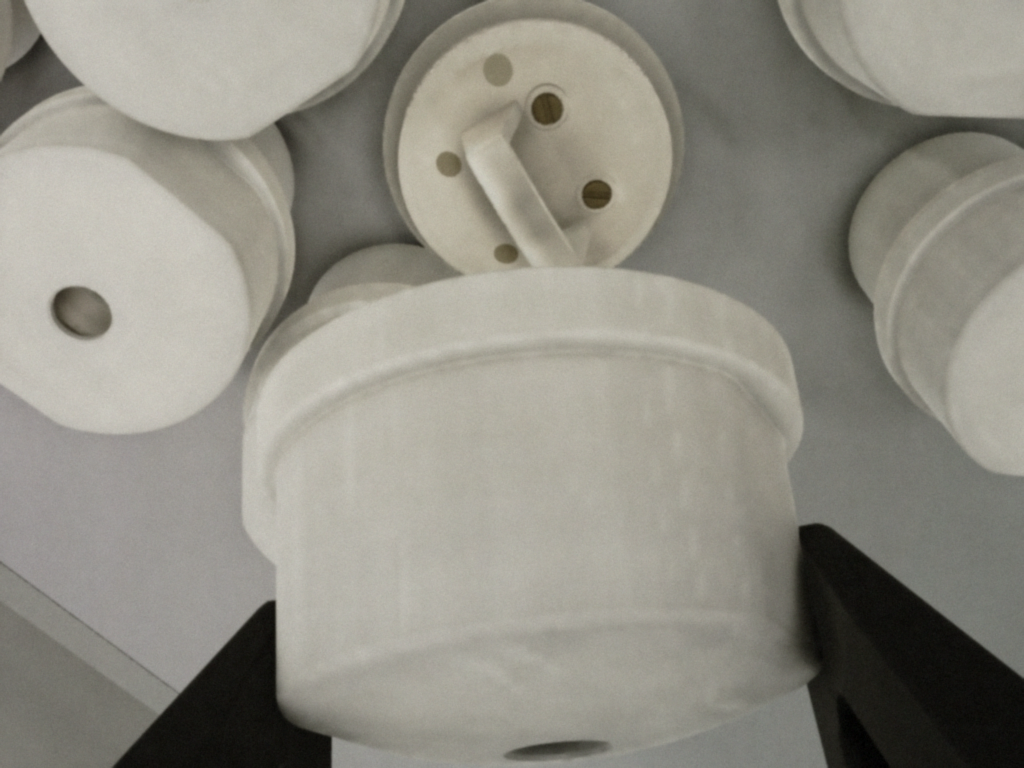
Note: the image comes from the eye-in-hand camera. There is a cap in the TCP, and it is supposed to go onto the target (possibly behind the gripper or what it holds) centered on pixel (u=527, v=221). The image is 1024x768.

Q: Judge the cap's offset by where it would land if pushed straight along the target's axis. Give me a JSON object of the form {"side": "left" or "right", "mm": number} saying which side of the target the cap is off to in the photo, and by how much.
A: {"side": "left", "mm": 2}
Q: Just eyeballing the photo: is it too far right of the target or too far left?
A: It's too far left.
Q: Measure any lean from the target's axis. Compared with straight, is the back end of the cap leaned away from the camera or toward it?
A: Away from the camera
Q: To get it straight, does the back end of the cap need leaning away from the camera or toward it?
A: Toward the camera
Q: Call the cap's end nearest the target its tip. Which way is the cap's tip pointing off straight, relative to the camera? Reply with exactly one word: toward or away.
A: toward
